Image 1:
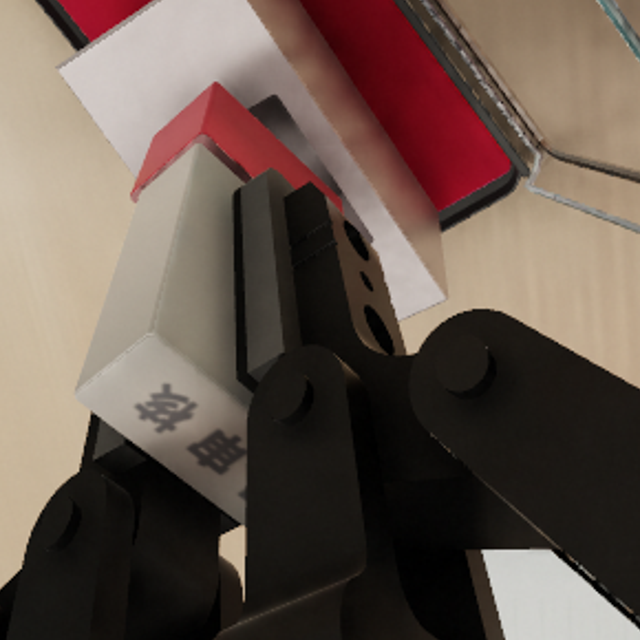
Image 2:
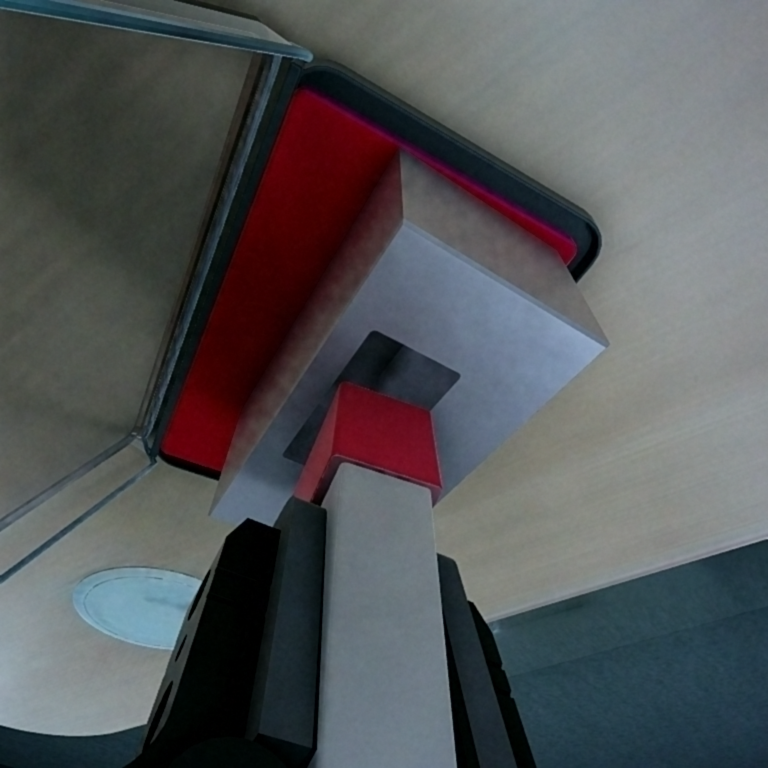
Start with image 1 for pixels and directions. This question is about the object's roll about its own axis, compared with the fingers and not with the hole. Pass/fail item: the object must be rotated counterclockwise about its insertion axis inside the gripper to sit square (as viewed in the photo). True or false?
False

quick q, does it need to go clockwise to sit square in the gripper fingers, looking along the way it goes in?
yes

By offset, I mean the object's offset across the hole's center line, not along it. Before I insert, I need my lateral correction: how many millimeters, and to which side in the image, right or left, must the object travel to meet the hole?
9 mm, right

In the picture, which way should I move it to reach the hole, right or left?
right

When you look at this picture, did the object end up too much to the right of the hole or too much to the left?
left

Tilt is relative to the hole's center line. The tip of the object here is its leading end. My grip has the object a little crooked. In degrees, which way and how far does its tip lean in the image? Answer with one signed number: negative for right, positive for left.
9°

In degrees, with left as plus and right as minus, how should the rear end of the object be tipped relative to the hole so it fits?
+9°

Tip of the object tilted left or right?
Left

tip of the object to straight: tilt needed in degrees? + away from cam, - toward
+2°

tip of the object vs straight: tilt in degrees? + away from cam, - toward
-2°

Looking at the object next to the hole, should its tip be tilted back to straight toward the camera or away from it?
Its tip should be tilted back away from the camera.

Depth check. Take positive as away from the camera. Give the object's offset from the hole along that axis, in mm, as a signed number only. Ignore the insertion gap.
-3

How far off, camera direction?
3 mm too close to the camera.

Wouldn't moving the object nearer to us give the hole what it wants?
No

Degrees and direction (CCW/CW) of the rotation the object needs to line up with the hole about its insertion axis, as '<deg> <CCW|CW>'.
9 CW

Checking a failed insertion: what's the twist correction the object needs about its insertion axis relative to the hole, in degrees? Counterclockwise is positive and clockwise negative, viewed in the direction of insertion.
-9°
